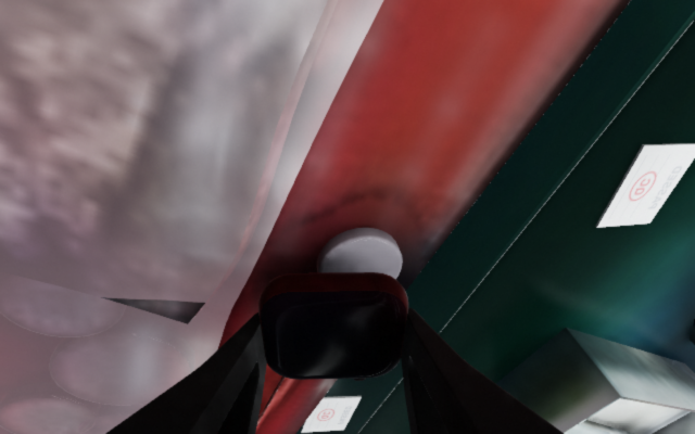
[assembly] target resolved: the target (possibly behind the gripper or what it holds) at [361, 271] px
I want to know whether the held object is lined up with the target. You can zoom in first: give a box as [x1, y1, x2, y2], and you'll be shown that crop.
[210, 194, 450, 434]
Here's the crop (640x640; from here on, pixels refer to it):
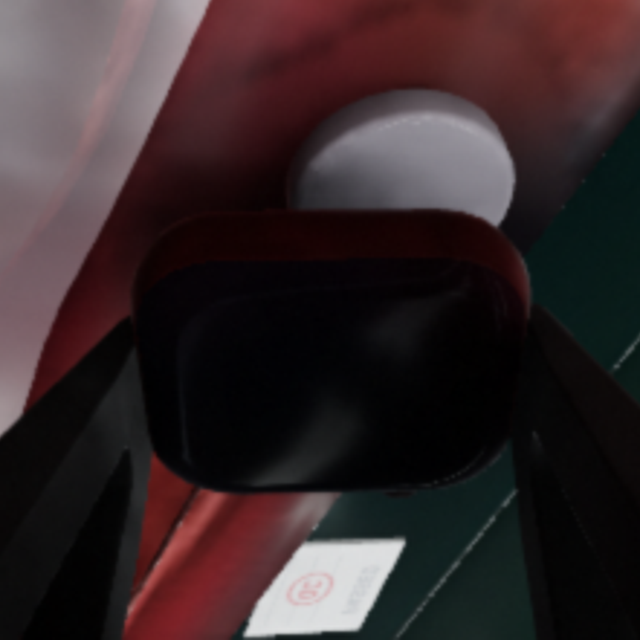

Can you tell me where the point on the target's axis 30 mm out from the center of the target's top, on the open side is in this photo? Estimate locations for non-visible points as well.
[465, 407]

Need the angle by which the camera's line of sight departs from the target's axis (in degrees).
46

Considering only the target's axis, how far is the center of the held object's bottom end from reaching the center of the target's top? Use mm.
12.2 mm

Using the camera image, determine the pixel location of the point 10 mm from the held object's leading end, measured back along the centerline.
[331, 384]

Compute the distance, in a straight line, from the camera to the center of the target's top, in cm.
12.5 cm

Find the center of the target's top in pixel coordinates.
[405, 205]

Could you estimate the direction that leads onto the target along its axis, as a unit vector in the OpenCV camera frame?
[-0.18, -0.58, 0.79]

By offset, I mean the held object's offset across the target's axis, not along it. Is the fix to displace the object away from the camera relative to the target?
No

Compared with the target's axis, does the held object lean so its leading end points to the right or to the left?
right

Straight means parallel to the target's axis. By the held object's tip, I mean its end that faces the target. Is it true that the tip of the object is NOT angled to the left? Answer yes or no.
yes

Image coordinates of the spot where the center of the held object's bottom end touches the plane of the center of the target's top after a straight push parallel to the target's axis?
[317, 243]

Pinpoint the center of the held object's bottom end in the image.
[331, 317]

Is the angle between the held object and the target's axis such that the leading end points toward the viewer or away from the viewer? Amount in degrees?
6° away

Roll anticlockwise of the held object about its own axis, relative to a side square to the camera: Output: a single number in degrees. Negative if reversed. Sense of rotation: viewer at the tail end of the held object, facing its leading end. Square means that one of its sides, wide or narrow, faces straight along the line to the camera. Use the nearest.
0

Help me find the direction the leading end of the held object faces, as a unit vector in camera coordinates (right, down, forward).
[-0.04, -0.52, 0.86]
